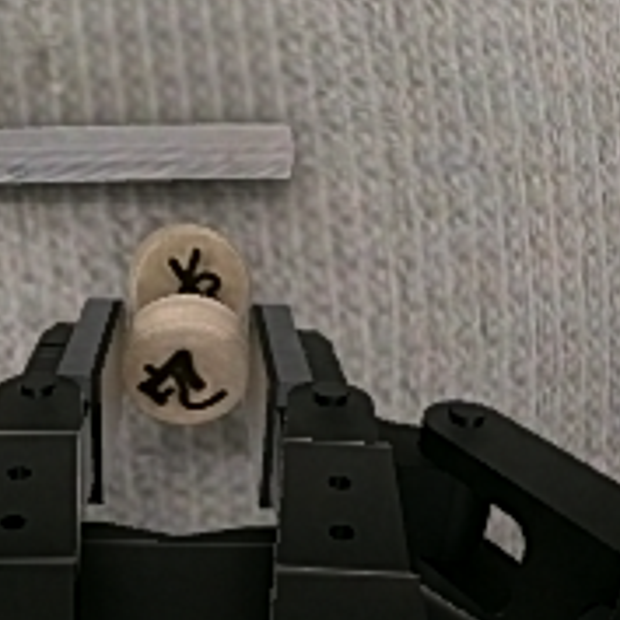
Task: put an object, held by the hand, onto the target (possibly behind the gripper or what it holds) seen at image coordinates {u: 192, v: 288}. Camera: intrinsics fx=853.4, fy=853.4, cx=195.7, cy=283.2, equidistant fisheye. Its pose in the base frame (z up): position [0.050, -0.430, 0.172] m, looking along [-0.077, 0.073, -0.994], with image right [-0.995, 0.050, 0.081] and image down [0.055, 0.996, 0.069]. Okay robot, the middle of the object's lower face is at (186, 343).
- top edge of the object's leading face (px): (185, 290)
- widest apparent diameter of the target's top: 116 px
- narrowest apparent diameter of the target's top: 114 px
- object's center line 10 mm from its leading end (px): (185, 374)
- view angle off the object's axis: 36°
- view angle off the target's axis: 6°
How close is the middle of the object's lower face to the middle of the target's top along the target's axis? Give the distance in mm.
Unclear from nearly end-on: about 0 to 13 mm. A look from the side would help.
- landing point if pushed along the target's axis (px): (183, 336)
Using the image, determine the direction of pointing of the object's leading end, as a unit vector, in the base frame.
[-0.10, -0.46, -0.88]
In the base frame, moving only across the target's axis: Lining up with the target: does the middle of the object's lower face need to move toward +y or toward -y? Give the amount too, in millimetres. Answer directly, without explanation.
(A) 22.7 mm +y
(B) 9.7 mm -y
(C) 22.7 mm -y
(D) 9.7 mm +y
B
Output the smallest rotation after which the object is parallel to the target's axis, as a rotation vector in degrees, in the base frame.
[28, -6, 0]
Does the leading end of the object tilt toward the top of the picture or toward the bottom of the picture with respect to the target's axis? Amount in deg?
28° up
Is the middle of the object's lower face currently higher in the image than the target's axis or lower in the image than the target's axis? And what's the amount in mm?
9.8 mm lower
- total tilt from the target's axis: 28°
